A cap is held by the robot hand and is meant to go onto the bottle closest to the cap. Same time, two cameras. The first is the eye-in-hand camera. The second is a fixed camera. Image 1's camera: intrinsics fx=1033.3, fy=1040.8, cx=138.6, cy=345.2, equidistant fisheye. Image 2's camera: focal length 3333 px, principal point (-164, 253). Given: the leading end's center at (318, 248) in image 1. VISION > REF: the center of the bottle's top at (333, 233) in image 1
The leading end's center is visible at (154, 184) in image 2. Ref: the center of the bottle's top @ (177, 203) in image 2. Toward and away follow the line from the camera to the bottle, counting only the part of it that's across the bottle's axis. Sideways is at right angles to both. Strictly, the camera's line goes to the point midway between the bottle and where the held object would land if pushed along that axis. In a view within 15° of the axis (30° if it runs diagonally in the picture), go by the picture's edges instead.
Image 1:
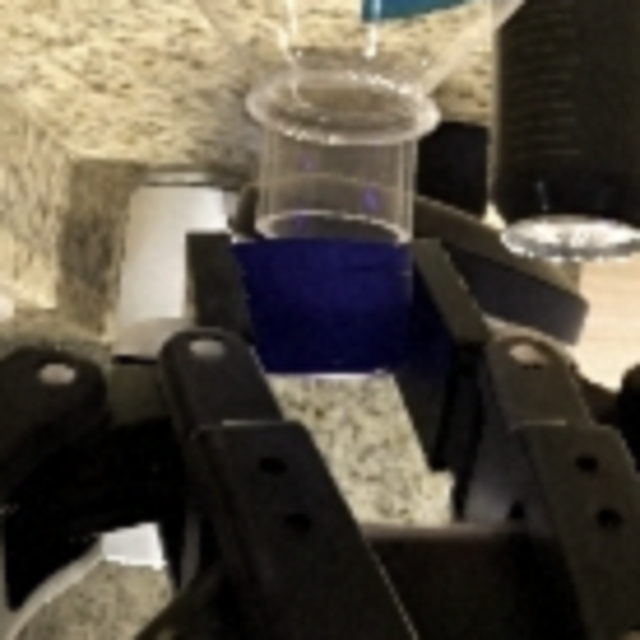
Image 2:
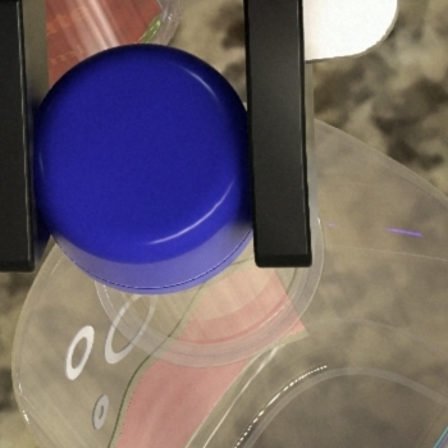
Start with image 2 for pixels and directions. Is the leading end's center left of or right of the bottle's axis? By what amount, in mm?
Left, 1.4 mm

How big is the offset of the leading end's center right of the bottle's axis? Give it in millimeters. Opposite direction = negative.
-1.4

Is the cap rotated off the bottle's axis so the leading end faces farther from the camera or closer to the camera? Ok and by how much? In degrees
Farther, 8°

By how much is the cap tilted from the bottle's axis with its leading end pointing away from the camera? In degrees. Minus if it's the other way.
8

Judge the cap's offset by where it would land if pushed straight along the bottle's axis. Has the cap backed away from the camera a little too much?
Yes

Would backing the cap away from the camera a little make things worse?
Yes
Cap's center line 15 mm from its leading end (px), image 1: (316, 343)
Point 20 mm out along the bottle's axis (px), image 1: (322, 357)
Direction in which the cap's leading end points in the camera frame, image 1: [0.03, -1.00, 0.00]
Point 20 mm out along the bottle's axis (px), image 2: (146, 149)
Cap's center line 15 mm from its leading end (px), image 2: (140, 156)
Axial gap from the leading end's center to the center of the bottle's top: 3.1 mm
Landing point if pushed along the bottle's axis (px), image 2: (158, 192)
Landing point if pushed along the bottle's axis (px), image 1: (319, 228)

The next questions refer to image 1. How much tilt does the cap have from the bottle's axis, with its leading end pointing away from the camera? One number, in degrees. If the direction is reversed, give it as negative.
-7

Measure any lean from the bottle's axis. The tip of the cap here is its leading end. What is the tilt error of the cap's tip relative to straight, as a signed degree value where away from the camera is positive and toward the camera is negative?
-7°
